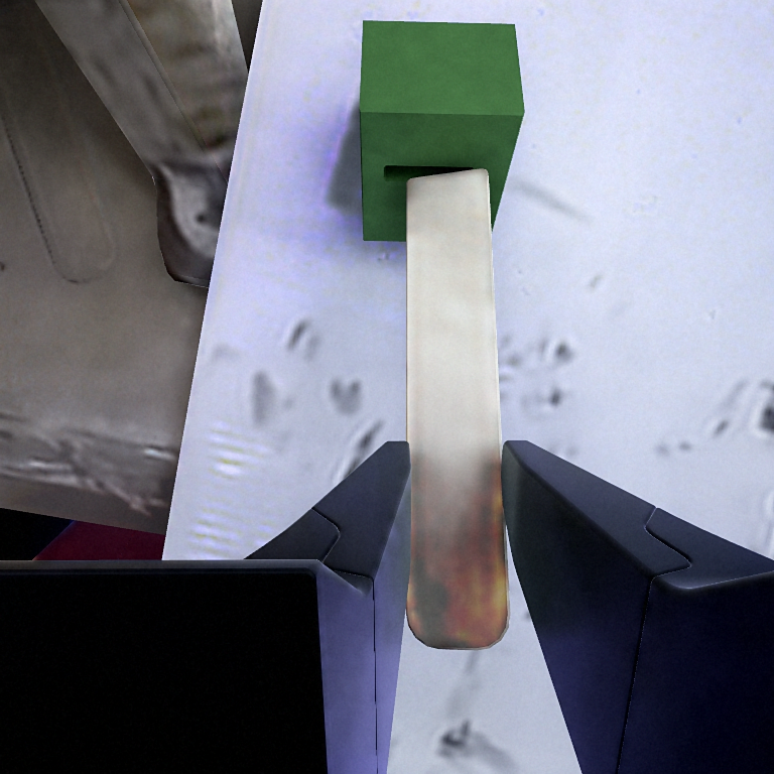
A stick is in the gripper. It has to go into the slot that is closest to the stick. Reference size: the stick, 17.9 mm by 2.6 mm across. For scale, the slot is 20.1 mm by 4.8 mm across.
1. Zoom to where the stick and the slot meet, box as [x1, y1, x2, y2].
[300, 100, 740, 540]
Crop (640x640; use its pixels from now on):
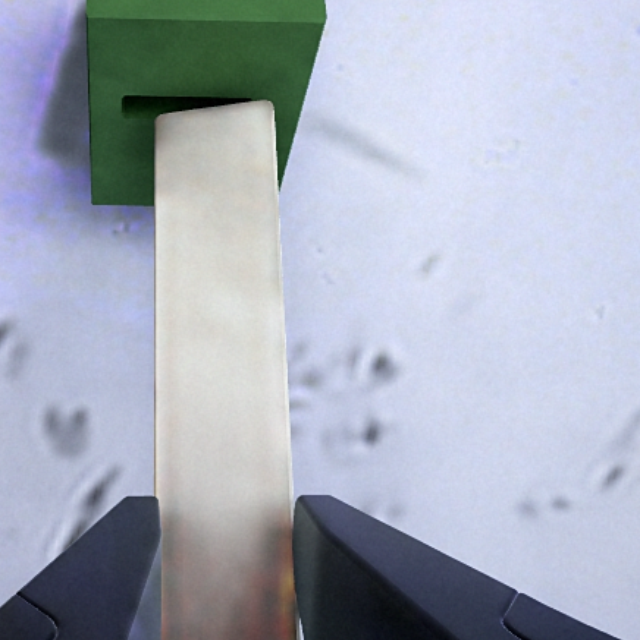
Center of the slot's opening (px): (186, 108)
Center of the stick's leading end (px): (213, 110)
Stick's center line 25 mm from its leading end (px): (217, 257)
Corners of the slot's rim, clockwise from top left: (121, 95), (253, 98), (249, 120), (121, 118)
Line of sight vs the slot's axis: 47°
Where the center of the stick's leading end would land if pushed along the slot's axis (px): (213, 96)
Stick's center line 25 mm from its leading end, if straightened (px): (218, 248)
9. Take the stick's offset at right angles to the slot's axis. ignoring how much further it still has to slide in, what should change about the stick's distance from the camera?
make it farther
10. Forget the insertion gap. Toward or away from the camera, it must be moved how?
Away from the camera
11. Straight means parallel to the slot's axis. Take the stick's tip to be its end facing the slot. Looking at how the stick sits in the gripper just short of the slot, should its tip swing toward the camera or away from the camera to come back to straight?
Its tip should swing 6° away from the camera.
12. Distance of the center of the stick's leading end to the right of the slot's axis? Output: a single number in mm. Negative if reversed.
+4.1
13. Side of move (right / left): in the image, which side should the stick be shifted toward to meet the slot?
Left
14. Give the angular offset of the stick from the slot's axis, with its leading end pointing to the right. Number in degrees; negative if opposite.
0
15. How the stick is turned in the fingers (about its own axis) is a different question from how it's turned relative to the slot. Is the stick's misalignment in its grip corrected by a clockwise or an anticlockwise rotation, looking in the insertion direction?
Clockwise
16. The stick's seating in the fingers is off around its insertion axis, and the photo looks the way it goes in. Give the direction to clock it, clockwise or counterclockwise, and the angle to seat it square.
clockwise, 13°
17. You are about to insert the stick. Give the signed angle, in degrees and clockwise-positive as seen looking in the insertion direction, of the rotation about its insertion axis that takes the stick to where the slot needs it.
+14°
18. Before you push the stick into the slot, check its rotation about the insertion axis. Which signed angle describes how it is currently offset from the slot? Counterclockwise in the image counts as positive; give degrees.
+14°
